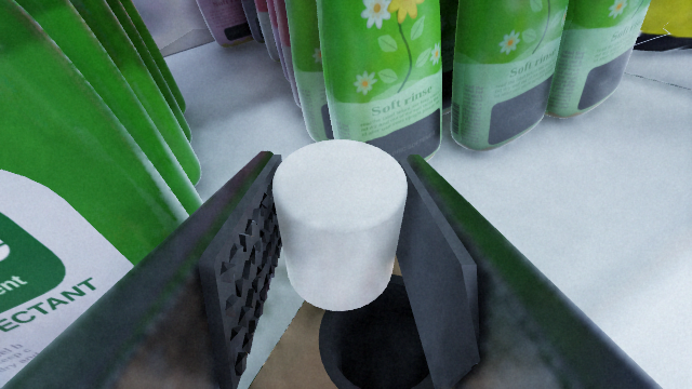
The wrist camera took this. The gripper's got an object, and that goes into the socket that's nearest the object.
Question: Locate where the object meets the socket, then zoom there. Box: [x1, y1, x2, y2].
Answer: [220, 39, 570, 389]
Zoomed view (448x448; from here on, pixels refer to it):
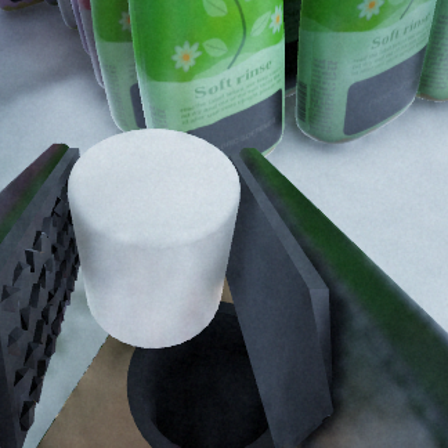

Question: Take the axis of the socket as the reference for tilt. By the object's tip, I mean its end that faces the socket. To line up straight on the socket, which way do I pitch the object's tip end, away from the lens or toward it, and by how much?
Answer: Toward the lens, 4°

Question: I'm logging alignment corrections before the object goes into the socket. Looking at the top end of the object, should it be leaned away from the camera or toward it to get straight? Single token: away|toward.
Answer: away

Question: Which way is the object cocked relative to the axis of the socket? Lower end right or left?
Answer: Left

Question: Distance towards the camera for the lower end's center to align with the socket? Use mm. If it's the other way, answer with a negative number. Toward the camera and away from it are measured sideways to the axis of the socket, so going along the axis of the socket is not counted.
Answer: 15.9

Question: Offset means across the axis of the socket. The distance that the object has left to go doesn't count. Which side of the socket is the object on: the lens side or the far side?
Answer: the far side

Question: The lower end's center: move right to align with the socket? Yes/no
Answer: Yes

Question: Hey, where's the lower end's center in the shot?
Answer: x=154, y=286

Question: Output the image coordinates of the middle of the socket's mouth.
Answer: x=209, y=374

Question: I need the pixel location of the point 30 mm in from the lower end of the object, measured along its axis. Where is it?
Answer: x=154, y=191

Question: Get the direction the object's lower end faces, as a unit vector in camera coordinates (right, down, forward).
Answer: [-0.01, 0.72, 0.70]

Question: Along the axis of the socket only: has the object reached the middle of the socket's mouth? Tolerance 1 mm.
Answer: No

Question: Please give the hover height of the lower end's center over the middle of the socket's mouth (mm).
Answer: 15.9 mm

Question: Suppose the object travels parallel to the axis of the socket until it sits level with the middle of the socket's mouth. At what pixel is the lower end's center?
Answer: x=165, y=322
